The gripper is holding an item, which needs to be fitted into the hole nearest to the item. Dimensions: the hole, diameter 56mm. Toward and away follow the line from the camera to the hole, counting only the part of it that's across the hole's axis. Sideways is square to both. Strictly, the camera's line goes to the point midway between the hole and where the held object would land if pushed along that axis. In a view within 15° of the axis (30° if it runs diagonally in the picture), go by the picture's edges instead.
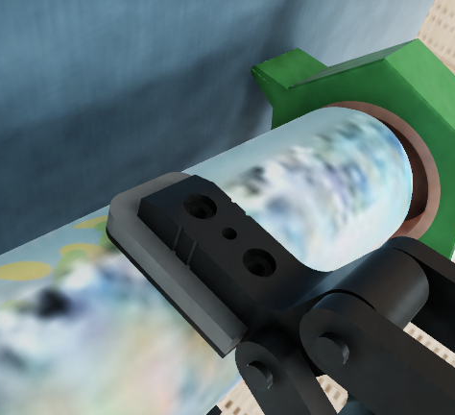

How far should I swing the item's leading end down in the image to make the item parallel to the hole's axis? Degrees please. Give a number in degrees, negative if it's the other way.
-5
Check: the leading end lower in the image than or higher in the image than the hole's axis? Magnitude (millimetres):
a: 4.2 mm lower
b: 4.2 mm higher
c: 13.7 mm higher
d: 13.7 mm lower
b
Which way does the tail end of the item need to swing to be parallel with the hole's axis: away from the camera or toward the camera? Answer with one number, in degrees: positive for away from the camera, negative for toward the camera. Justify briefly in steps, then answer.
Leading end at (351, 173)
50 mm back along its center line: (272, 226)
If it were straight, that would be at (282, 235)
The difference has a component of 1.5 px away from the camera
At about 2.22 px/mm, that's 1.5 / 2.22 = 0.7 mm
Its tail end leans asin(0.7 / 50) = 1° that way, so its leading end points toward the camera
So: -1
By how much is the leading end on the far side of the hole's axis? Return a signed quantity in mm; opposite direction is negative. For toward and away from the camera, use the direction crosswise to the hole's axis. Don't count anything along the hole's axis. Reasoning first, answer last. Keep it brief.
Leading end at (351, 173), hole at (358, 181)
Gap along the axis ≈ 4.8 mm
Pushed straight in, it lands at (356, 168)
Its miss has a component of 7.0 px toward the camera
Scale that way ≈ 2.11 px/mm
Offset = 7.0 / 2.11 = 3.3 mm
So: -3.3
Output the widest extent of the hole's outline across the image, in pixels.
142 px
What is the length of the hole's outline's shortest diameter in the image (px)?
117 px
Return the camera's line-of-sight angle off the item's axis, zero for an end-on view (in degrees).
36°
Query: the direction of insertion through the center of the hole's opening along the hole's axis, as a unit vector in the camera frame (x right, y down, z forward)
[0.53, -0.44, 0.72]
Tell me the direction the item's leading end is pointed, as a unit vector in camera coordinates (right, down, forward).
[0.59, -0.38, 0.71]
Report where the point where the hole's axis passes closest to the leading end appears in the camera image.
(353, 186)
